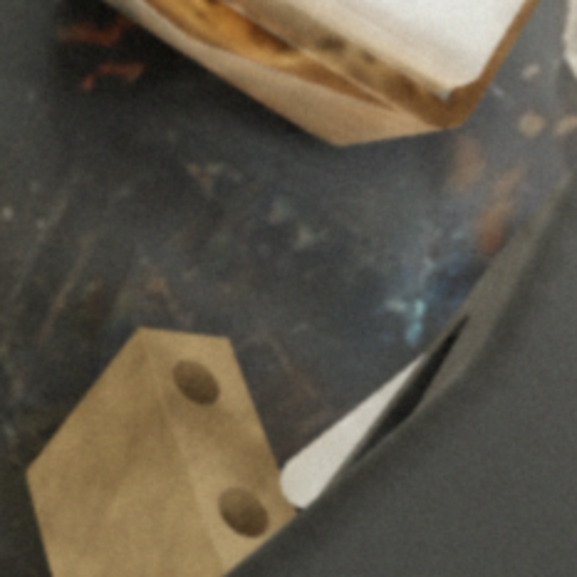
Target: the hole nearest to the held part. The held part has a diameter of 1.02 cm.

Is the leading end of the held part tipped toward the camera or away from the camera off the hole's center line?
Away
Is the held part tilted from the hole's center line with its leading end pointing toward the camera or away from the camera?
Away
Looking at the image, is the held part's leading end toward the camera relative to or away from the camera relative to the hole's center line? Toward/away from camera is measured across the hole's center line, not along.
Away
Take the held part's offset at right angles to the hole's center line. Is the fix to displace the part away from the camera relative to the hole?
No
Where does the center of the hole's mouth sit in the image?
(243, 512)
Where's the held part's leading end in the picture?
(306, 482)
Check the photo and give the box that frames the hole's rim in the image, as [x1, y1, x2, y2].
[218, 487, 268, 537]
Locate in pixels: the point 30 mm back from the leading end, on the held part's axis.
(345, 457)
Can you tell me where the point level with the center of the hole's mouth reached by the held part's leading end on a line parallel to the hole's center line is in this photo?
(277, 508)
